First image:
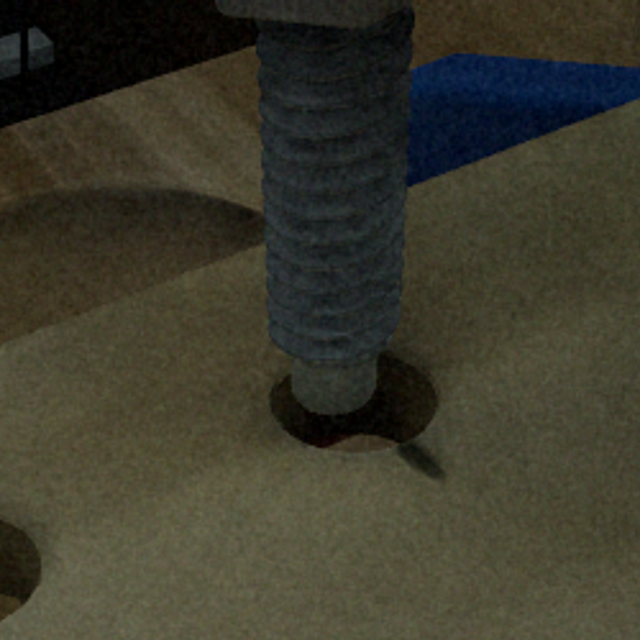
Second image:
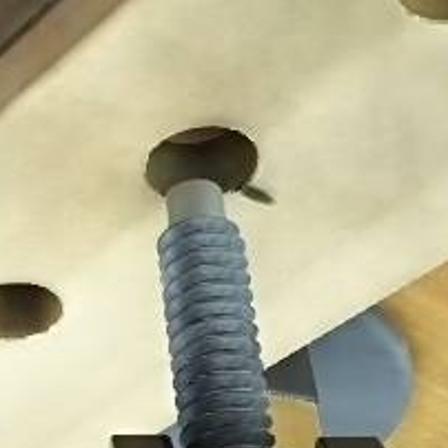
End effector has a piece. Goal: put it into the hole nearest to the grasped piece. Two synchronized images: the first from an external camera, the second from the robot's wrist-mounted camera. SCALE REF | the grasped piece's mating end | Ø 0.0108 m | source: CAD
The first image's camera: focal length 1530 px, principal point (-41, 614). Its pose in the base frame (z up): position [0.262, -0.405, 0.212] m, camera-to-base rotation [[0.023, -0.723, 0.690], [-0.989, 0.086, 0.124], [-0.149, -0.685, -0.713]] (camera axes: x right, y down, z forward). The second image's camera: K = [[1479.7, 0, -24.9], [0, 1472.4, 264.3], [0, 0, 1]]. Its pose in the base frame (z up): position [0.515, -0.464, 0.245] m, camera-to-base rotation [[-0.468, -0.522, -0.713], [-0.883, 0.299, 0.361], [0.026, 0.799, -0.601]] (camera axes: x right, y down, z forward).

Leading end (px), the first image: (333, 389)
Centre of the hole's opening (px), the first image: (354, 398)
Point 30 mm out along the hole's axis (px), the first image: (368, 91)
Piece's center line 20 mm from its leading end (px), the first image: (333, 205)
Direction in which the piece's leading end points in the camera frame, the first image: [0.19, 0.61, 0.77]
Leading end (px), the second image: (193, 192)
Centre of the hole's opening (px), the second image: (202, 165)
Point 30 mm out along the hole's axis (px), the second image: (232, 359)
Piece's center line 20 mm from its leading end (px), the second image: (211, 327)
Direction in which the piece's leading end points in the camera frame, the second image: [-0.03, -0.85, 0.52]
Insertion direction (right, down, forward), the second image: [-0.03, -0.80, 0.60]
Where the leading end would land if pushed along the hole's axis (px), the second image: (191, 177)
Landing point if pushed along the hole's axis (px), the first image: (332, 411)
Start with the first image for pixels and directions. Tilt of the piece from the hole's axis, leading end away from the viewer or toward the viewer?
Away
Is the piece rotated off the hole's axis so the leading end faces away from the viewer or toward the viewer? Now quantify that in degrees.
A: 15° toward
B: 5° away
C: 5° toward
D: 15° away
B
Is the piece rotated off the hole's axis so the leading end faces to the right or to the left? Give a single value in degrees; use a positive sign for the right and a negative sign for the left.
1
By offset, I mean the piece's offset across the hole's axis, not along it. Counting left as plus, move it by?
-1.8 mm
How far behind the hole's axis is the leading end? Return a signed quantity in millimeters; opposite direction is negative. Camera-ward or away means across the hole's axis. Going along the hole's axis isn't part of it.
-1.9
